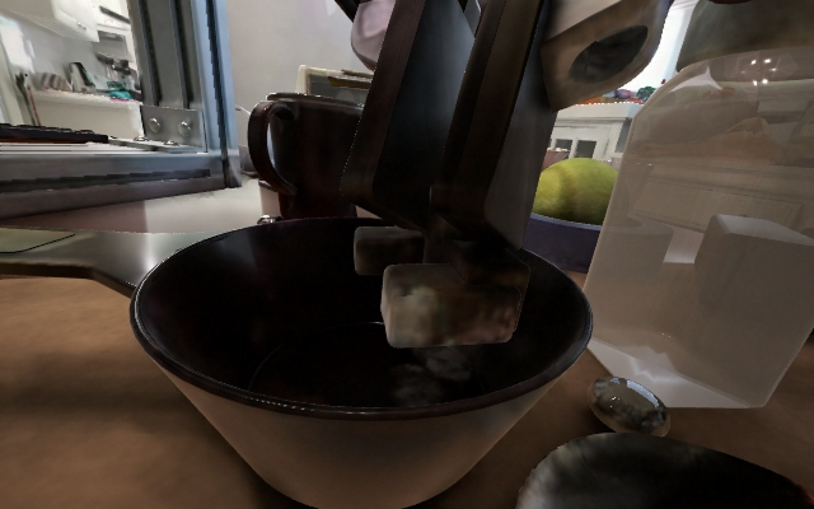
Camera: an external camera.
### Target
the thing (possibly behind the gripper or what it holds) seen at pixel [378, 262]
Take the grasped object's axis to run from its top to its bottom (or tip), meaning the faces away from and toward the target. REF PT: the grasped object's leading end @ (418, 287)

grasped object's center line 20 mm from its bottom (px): (430, 186)
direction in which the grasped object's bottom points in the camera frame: [-0.10, 0.93, 0.34]
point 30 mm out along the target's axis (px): (386, 127)

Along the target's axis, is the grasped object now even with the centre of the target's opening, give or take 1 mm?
yes
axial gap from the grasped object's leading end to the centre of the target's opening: 0.6 mm
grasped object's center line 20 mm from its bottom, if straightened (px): (429, 186)
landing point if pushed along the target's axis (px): (418, 290)
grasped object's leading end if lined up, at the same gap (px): (378, 259)

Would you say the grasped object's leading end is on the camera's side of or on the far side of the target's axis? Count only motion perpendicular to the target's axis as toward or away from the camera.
camera's side

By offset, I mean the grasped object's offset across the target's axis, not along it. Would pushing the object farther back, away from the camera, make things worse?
No

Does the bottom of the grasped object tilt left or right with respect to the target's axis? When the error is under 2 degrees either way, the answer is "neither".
neither

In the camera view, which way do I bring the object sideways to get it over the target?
To the left

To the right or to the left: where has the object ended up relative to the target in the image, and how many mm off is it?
To the right, 9.1 mm

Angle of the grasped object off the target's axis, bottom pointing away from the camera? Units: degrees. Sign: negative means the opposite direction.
0
